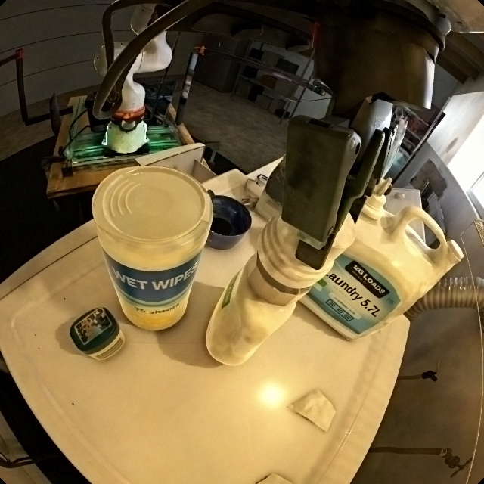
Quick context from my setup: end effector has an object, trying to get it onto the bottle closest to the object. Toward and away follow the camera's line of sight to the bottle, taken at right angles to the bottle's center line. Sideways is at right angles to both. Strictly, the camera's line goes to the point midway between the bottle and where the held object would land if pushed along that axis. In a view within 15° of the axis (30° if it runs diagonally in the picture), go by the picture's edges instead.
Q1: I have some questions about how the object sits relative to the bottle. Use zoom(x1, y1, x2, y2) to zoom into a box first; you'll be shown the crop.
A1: zoom(240, 190, 360, 310)
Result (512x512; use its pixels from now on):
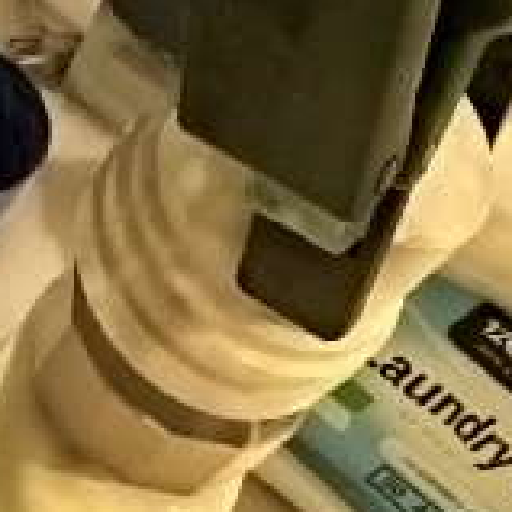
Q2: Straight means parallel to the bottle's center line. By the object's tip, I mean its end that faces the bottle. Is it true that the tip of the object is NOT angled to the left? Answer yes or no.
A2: no
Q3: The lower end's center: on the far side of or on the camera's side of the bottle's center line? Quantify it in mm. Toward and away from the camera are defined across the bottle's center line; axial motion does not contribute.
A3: far side, 10 mm
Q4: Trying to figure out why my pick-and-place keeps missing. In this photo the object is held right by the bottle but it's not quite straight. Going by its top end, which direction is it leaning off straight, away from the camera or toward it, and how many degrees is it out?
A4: Toward the camera, 4°
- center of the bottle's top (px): (203, 322)
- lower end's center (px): (223, 271)
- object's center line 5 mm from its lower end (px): (233, 260)
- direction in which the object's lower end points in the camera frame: [-0.30, 0.52, 0.80]
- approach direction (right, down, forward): [-0.31, 0.59, 0.75]
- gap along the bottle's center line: 7 mm
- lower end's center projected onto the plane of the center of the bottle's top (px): (210, 287)
